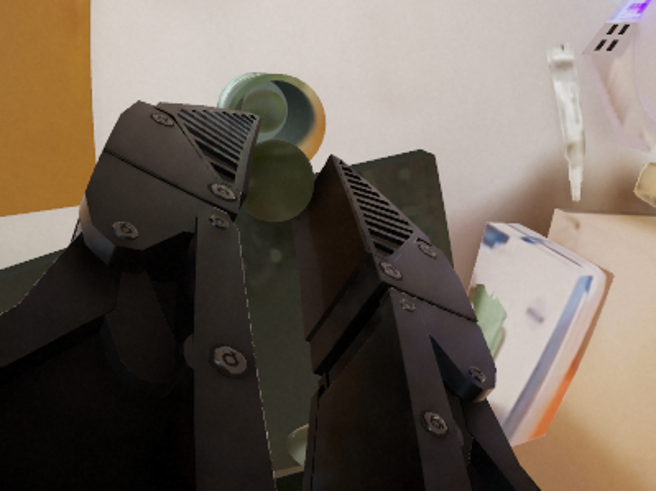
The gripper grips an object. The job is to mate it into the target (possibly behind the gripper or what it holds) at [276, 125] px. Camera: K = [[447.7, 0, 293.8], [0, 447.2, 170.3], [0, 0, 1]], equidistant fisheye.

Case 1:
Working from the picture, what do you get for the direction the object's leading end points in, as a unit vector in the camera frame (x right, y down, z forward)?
[0.06, -0.24, 0.97]
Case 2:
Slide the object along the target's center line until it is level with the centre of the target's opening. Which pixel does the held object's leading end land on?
(265, 165)
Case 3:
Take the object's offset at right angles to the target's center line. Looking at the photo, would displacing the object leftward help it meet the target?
No
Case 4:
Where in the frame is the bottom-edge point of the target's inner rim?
(276, 169)
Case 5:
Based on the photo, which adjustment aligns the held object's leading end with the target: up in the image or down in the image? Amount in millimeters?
up, 15 mm
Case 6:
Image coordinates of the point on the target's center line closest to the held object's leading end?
(287, 132)
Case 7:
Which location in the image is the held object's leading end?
(274, 178)
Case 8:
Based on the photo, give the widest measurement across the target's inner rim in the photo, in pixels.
90 px
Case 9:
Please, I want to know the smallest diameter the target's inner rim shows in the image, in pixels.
87 px
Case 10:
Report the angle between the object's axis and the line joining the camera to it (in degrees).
16°
